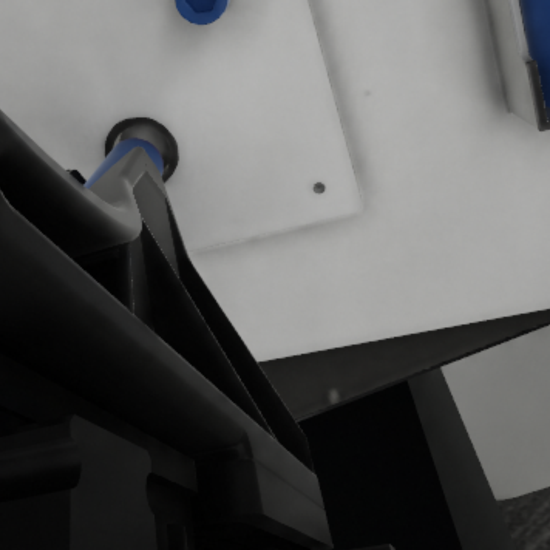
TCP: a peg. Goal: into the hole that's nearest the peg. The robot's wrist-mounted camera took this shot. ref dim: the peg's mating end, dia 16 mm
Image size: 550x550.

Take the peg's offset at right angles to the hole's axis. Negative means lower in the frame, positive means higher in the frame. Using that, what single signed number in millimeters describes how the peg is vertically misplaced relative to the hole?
-1.9 mm
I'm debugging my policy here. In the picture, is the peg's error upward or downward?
Downward
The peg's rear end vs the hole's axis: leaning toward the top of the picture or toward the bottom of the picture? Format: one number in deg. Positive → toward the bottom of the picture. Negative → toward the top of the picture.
-1
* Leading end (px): [136, 164]
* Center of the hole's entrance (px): [141, 153]
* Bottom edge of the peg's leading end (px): [136, 191]
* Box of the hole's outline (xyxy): [112, 125, 170, 181]
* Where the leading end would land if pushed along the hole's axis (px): [139, 160]
